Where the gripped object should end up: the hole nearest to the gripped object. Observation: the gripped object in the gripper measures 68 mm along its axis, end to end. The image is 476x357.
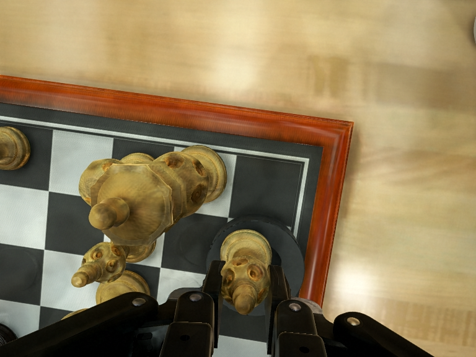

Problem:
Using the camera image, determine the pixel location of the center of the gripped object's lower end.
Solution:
[245, 253]
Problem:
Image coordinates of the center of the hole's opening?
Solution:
[254, 269]
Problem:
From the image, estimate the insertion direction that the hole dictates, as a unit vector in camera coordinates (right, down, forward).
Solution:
[0.05, -0.10, 0.99]
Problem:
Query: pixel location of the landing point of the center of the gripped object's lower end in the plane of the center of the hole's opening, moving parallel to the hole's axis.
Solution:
[246, 249]
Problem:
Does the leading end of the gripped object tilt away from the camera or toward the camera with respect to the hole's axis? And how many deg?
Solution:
2.7° away
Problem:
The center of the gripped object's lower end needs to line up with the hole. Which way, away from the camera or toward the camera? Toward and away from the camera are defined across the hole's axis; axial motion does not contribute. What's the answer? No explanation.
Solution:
Away
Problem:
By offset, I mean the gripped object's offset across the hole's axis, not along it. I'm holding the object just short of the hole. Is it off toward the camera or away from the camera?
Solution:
It's off toward the camera.
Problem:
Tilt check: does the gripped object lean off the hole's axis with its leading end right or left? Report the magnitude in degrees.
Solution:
1.0° left
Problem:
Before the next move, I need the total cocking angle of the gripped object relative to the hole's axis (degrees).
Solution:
2.9
